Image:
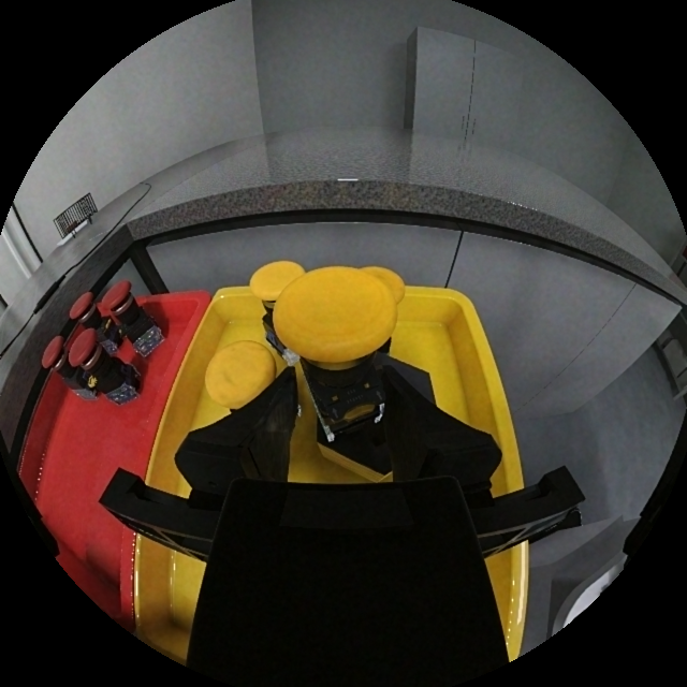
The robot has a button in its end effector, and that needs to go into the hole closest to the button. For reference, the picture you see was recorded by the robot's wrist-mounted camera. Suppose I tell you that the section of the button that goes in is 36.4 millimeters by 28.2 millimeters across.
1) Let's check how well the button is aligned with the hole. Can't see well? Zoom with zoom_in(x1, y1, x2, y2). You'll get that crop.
zoom_in(220, 220, 480, 480)
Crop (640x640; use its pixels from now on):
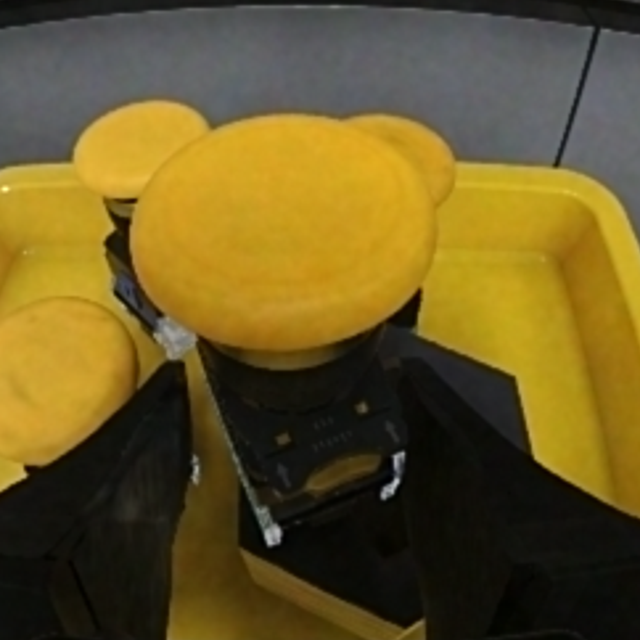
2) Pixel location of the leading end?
(302, 457)
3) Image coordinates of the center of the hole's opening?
(390, 456)
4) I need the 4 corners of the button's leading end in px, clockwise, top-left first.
(217, 420), (331, 378), (393, 495), (269, 547)
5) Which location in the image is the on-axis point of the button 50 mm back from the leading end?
(290, 319)
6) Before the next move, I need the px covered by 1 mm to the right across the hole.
4.5
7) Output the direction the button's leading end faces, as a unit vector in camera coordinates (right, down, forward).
[0.03, 0.62, 0.79]
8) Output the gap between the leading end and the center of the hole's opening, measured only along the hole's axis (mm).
4 mm
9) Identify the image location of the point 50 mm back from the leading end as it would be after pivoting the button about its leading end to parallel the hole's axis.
(296, 322)
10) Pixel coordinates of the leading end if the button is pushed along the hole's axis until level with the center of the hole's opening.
(303, 464)
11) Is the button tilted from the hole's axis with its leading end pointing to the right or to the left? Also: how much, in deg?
right, 1.1°
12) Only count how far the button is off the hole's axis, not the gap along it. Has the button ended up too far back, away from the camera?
No
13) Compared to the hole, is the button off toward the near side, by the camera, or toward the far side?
Toward the near side, 4 mm.
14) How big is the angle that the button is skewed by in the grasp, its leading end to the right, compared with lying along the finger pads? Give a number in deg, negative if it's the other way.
+2.5
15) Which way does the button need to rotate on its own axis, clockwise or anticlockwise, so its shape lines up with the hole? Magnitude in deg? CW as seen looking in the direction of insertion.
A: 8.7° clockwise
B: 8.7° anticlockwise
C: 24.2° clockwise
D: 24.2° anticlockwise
B
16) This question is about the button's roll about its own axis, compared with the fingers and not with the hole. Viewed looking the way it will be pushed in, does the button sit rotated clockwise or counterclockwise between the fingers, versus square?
counterclockwise
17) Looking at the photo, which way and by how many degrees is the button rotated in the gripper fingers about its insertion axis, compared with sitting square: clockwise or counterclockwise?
counterclockwise, 22.4°
